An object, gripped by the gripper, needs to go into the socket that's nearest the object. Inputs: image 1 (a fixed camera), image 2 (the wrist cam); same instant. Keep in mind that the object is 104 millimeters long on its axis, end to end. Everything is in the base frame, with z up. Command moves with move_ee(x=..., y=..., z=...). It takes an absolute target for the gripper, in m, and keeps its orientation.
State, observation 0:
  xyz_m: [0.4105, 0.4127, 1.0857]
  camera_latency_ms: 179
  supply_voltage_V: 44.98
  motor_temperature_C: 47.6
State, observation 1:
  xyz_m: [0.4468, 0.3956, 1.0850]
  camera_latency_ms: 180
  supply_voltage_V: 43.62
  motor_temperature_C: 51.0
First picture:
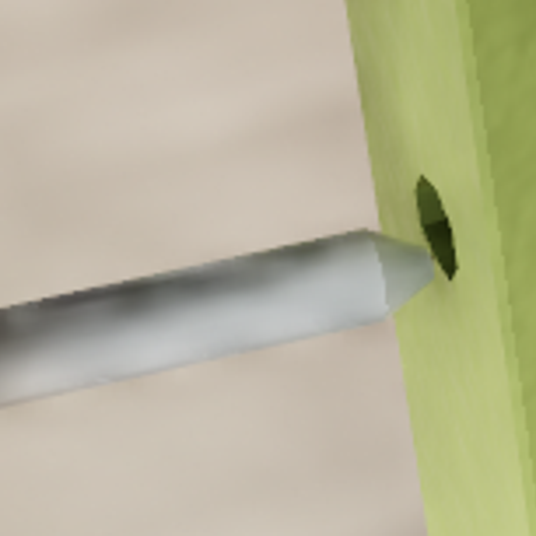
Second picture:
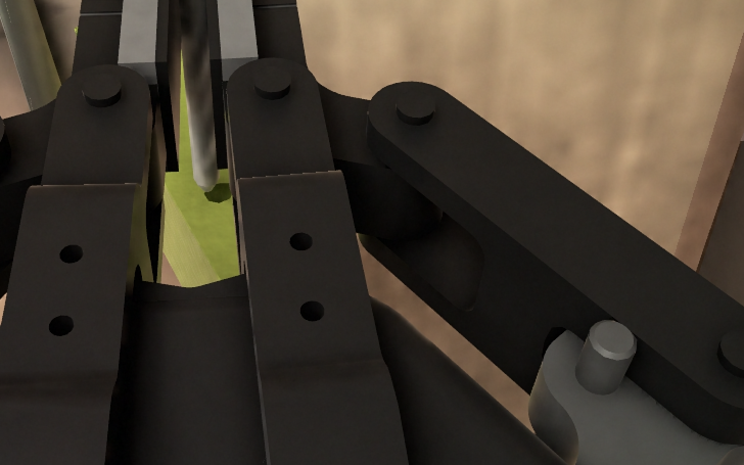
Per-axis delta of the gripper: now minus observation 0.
[0.0363, -0.0171, -0.0007]
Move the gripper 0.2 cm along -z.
move_ee(x=0.4468, y=0.3956, z=1.0830)
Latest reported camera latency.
180 ms
